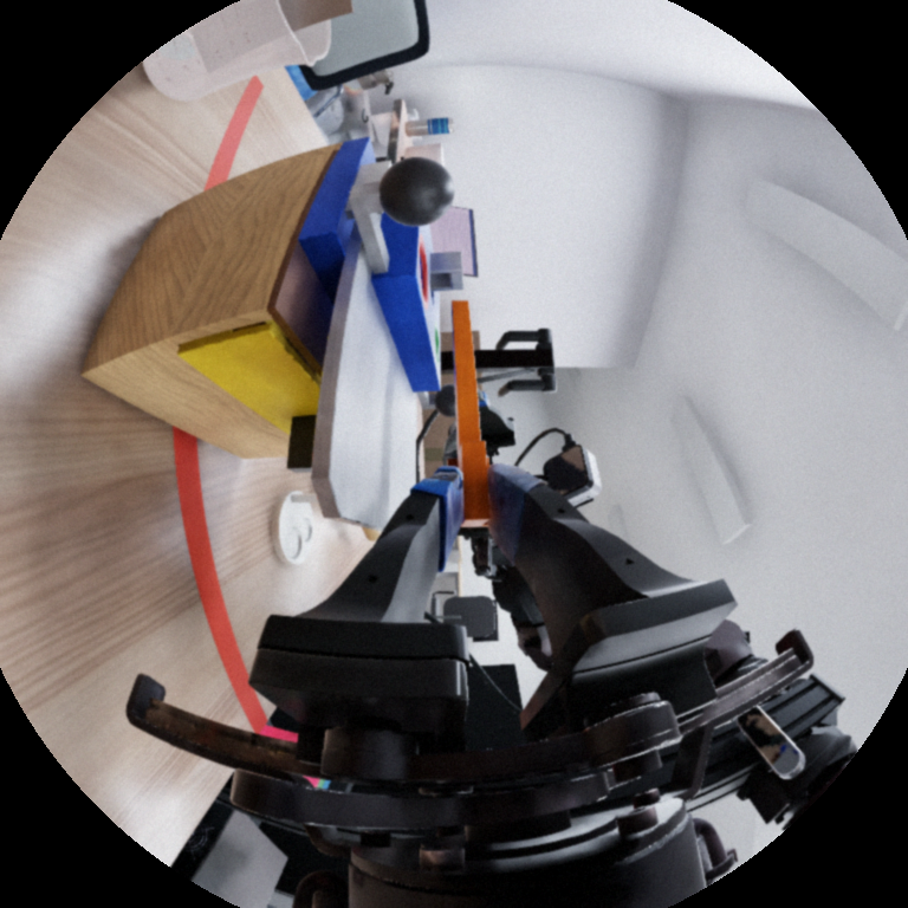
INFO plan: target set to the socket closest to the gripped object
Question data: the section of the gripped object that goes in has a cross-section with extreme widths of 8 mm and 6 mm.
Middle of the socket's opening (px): [439, 280]
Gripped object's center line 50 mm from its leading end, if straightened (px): [463, 395]

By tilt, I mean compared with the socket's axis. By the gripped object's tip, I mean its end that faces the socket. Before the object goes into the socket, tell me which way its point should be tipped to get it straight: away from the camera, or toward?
Toward

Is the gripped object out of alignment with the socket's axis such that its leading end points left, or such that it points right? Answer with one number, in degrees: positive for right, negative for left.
0
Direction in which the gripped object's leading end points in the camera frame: [-0.03, -0.95, 0.31]
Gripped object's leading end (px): [459, 303]
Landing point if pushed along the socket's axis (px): [458, 280]
